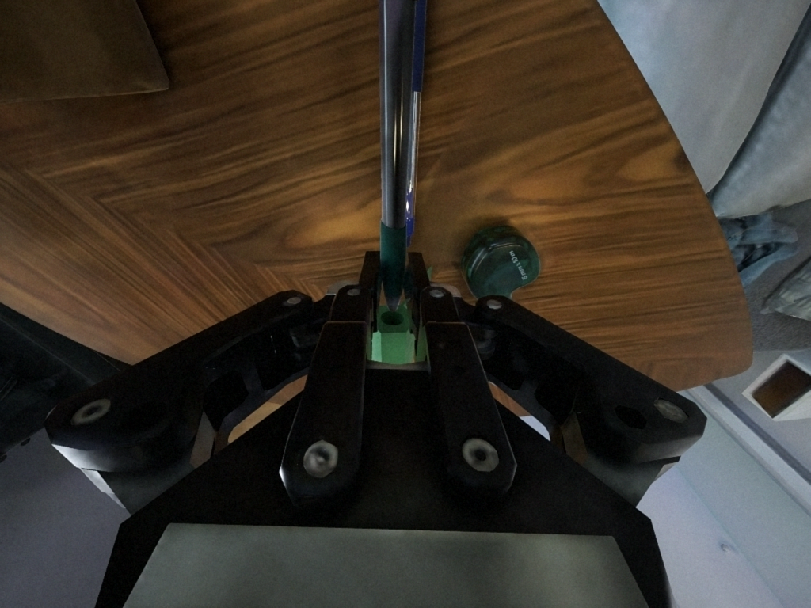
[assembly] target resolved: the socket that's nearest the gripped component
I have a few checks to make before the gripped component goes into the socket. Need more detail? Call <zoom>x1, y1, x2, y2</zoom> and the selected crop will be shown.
<zoom>340, 230, 450, 340</zoom>
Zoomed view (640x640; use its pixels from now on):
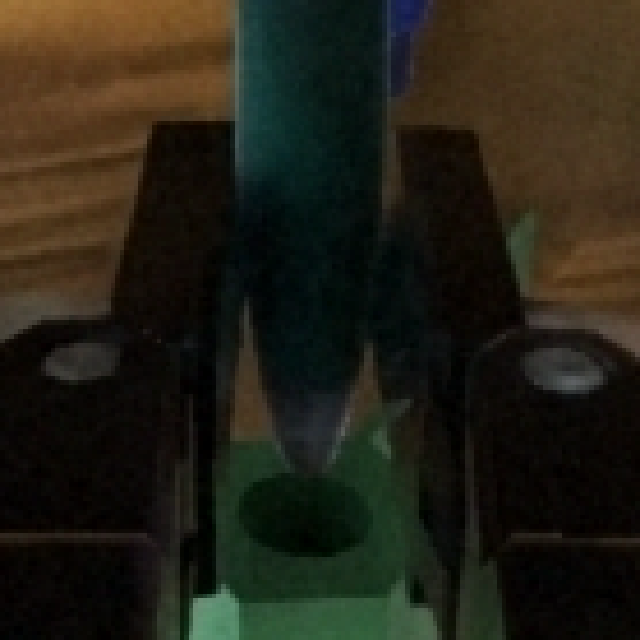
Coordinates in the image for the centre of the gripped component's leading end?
(306, 468)
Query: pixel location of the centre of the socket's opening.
(305, 513)
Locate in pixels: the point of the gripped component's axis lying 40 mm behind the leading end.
(315, 97)
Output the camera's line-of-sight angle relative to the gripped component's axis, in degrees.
43 deg
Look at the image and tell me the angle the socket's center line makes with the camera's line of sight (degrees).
48 deg
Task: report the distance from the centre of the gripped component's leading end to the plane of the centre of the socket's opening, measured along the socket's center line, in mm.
9.8 mm
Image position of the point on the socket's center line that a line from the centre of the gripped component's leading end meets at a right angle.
(305, 435)
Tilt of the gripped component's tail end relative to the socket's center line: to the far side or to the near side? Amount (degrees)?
Near side, 7 deg
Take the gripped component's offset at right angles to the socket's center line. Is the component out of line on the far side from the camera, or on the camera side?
On the camera side, 4.6 mm.
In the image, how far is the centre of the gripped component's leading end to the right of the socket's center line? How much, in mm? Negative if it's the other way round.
0.1
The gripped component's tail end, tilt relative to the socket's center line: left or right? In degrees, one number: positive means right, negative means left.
1
